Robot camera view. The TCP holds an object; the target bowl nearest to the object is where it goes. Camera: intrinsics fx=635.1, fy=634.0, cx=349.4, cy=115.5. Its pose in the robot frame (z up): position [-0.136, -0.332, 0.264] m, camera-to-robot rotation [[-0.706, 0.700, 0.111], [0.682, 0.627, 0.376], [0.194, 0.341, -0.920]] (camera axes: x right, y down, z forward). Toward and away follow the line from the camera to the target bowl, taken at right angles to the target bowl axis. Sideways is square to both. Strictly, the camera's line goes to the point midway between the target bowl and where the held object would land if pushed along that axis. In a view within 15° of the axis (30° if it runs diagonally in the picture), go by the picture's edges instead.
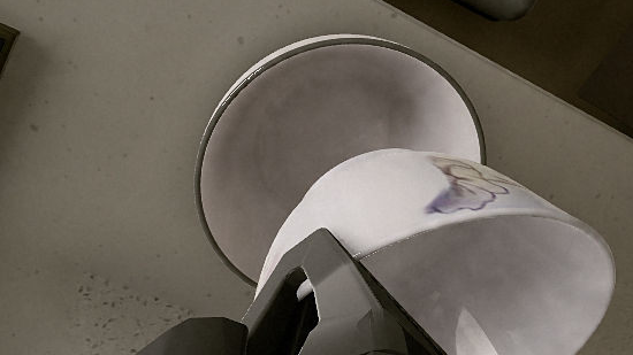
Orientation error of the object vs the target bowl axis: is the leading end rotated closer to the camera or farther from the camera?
Closer
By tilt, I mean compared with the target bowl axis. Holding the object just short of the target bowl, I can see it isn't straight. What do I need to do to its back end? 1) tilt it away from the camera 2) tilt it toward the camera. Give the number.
2
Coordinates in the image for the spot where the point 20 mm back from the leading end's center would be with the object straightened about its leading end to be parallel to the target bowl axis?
[387, 238]
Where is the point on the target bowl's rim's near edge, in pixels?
[288, 57]
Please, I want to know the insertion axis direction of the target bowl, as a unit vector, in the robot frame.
[0.00, 0.00, -1.00]
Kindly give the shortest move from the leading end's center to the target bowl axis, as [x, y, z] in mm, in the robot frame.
[1.9, -8.5, 0.0]
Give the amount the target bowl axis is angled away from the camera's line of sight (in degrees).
28
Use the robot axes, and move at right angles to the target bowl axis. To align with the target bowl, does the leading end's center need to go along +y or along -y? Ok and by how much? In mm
8.5 mm -y
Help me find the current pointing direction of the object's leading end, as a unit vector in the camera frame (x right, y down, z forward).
[-0.28, -0.60, 0.75]
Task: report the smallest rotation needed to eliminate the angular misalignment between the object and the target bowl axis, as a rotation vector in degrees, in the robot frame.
[16, -8, 0]
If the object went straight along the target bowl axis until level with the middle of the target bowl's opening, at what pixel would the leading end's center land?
[366, 193]
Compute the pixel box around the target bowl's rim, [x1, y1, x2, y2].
[201, 45, 481, 303]
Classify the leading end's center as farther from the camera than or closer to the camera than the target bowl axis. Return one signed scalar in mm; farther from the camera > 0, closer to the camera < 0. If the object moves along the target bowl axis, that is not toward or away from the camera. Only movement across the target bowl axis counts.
7.2
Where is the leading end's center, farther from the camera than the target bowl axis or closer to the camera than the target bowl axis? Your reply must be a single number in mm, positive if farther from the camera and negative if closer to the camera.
7.2
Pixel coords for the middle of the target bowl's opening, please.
[346, 183]
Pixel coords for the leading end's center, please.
[373, 209]
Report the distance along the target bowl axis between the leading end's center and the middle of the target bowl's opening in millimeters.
12.5 mm
